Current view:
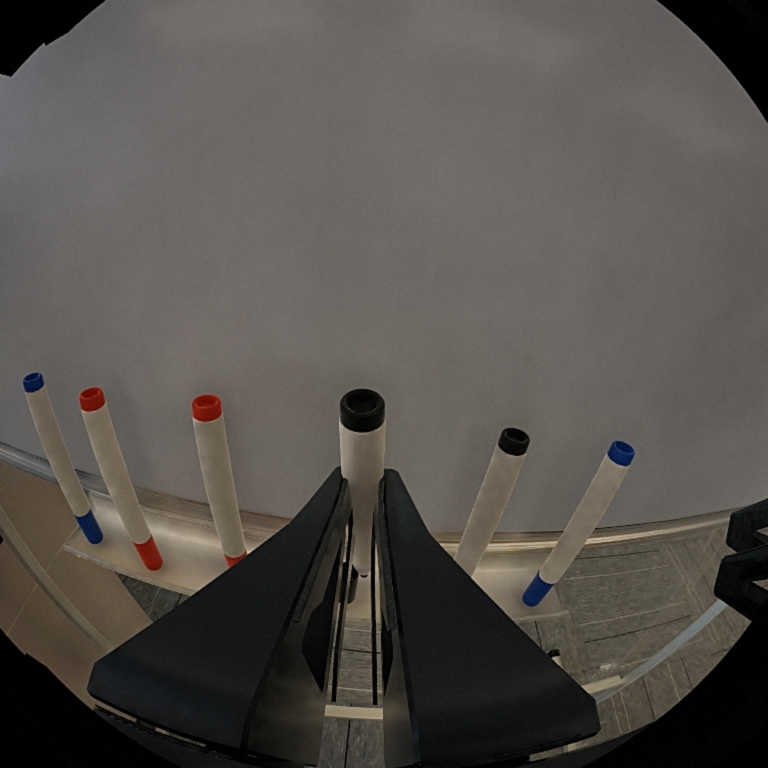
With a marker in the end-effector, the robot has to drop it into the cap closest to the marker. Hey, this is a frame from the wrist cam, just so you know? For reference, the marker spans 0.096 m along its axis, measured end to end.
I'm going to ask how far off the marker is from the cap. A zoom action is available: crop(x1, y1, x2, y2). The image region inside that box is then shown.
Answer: crop(340, 530, 440, 630)
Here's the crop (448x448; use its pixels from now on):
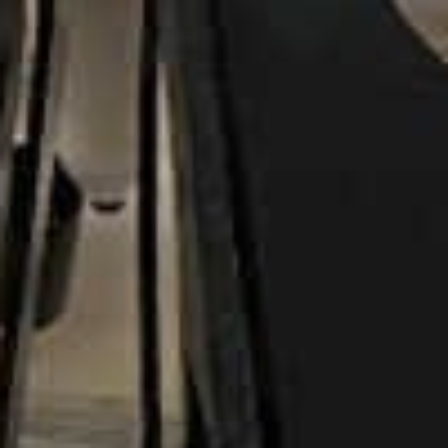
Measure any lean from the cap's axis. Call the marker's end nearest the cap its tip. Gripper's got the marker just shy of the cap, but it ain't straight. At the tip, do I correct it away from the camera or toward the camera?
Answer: Toward
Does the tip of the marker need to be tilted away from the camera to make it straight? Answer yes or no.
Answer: no
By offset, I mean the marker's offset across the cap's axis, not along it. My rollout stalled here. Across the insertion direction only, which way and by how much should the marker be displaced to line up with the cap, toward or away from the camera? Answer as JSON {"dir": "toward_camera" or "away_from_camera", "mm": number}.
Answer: {"dir": "away_from_camera", "mm": 3}
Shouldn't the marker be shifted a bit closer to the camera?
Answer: No
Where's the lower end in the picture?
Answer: (107, 207)
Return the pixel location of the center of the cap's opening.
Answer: (29, 185)
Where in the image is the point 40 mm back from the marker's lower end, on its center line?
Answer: (104, 4)
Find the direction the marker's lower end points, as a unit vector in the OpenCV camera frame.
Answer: [-0.04, 0.80, 0.61]
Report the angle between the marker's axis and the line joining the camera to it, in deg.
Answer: 22.4 deg
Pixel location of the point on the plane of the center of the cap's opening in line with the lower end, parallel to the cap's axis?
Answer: (105, 220)
